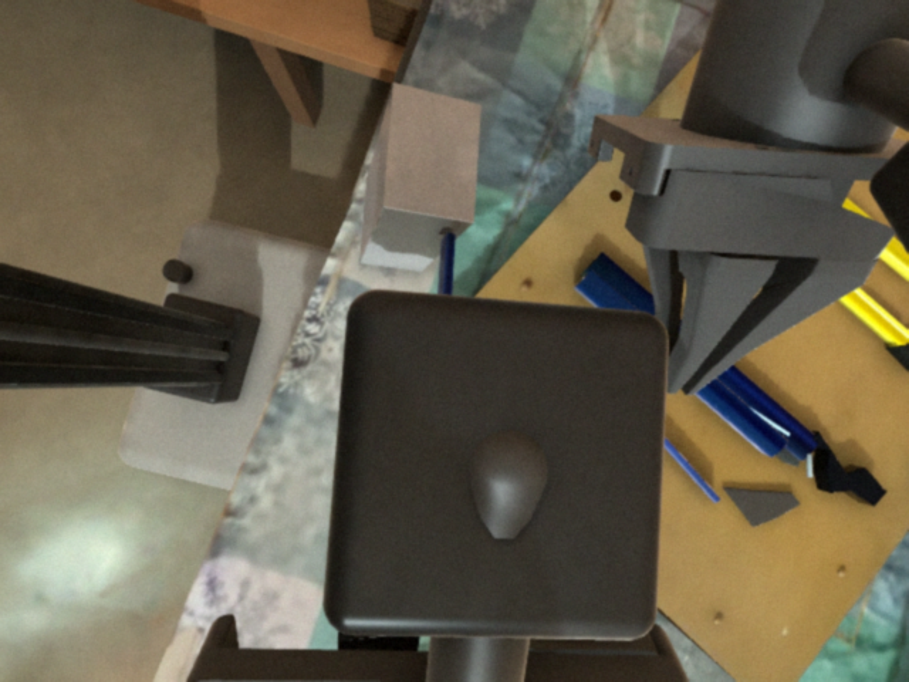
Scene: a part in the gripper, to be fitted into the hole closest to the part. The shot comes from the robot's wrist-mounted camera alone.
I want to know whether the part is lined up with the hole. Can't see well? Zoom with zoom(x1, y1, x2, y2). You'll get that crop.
zoom(370, 160, 520, 310)
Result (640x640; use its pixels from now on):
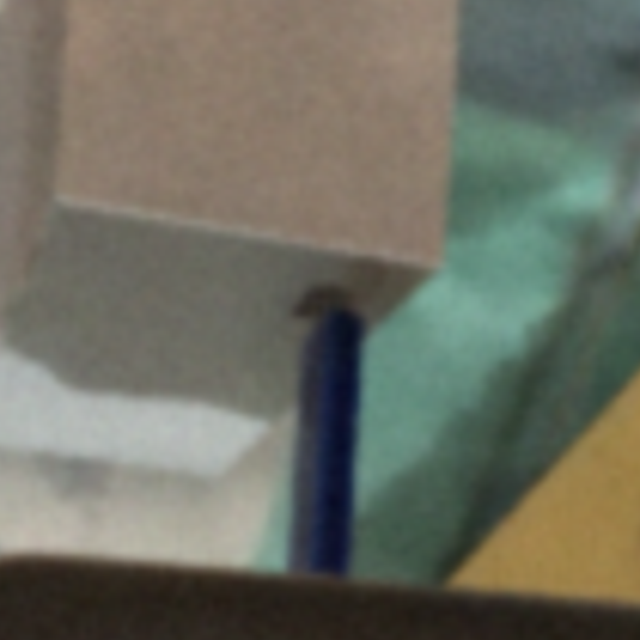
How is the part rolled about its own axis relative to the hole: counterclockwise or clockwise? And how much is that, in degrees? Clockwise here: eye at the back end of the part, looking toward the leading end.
Can't tell exactly from this view: somewhere between 16° clockwise and 20° counterclockwise. I'd look again from closer, or from another side.
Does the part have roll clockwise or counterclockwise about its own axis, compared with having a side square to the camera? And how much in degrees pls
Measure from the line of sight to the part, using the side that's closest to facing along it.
Can't tell exactly from this view: probably between 50° clockwise and 14° clockwise. I'd look again from closer, or from another side.
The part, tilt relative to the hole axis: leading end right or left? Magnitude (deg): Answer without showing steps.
0°
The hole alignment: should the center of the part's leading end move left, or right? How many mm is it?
Left, 0.3 mm
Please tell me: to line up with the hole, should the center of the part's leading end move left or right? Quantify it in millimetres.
Left, 0.3 mm
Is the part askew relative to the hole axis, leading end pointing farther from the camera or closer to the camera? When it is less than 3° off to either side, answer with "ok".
Farther
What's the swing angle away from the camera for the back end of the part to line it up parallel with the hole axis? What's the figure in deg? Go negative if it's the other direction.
+9
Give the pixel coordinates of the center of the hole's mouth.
(332, 304)
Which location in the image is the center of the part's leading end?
(333, 327)
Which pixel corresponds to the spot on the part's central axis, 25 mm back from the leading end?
(320, 536)
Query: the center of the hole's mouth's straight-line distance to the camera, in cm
22.3 cm
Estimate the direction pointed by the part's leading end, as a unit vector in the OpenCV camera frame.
[0.05, -0.97, 0.25]
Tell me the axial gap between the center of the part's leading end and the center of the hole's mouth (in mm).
1.9 mm
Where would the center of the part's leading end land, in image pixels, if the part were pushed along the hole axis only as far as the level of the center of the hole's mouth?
(334, 310)
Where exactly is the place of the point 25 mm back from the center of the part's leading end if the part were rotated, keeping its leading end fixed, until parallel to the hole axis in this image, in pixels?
(318, 546)
